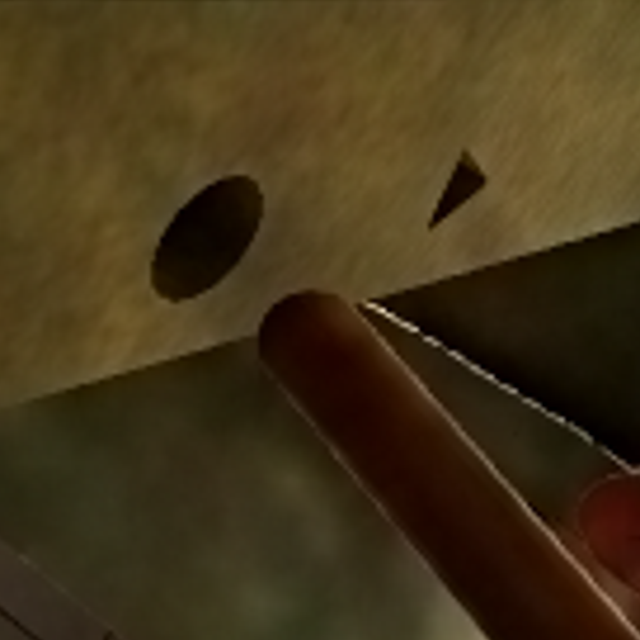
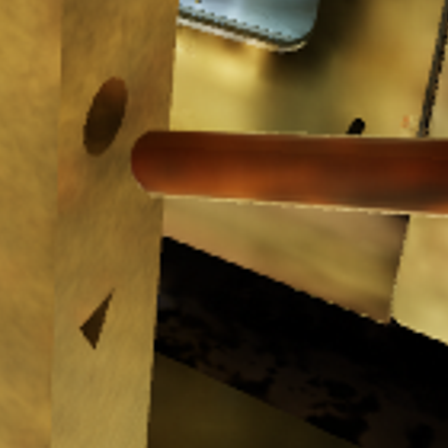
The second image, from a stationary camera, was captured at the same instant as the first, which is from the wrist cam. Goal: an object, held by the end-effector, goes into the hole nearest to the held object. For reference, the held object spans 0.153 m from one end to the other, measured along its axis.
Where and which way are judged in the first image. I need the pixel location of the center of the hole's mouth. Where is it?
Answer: (208, 239)

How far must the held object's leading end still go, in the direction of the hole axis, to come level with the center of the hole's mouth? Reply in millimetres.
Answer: 8.3 mm

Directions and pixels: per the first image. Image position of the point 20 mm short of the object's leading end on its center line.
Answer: (429, 482)

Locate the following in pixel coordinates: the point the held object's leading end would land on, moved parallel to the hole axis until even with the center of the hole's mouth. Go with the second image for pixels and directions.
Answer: (94, 142)

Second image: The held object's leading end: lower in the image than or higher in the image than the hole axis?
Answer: lower

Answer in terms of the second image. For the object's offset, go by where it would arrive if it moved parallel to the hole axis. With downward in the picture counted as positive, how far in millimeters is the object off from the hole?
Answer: +4.1 mm

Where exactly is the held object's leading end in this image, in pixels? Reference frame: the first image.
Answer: (296, 323)

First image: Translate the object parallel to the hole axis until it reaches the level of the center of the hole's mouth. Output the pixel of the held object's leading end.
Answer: (219, 264)

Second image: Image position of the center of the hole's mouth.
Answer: (106, 116)

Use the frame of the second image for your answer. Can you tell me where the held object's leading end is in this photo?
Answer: (143, 160)

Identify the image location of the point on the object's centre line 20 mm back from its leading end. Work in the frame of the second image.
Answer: (268, 166)

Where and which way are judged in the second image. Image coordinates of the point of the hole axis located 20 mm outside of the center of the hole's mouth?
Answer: (227, 159)

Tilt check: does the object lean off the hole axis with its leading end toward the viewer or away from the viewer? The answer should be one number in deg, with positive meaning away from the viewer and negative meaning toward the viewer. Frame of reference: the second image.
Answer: 12

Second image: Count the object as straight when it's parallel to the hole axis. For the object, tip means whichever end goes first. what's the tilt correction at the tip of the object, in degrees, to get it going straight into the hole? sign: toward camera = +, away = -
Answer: +12°

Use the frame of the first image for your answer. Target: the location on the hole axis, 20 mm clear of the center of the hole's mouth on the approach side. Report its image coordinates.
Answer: (399, 384)

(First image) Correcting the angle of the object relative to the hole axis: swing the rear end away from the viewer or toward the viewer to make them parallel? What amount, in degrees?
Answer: 16° away

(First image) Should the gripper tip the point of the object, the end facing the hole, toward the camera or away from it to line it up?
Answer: Toward the camera
